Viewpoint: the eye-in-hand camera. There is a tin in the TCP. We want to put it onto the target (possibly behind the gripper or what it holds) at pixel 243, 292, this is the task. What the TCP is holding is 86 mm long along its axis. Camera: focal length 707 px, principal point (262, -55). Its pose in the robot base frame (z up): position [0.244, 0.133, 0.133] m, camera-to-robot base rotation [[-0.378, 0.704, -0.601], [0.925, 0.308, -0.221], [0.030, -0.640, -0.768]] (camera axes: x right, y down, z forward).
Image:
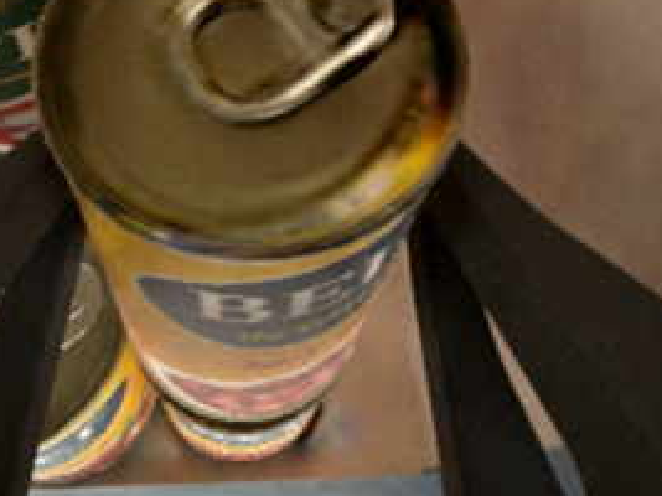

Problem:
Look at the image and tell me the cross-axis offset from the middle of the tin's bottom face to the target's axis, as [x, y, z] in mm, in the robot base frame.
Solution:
[0.1, -0.1, 0.0]
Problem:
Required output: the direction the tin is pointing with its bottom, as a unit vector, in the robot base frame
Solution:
[0.05, 0.02, -1.00]
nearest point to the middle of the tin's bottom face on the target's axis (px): (244, 274)
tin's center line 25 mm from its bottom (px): (246, 227)
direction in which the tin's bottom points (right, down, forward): [-0.03, 0.68, 0.73]
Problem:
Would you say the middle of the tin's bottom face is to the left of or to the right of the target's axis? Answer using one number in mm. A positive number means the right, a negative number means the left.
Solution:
0.1
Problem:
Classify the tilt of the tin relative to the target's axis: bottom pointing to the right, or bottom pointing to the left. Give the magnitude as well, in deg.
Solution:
0°
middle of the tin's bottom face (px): (245, 273)
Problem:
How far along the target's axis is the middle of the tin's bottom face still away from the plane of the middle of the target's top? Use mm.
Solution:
Hard to tell when looking along the axis: roughly 2 to 20 mm. A look from the side would help.
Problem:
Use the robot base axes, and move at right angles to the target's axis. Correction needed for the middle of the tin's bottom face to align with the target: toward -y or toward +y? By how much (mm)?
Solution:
0.1 mm -y
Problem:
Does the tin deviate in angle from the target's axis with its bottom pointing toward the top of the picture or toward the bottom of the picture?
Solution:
down
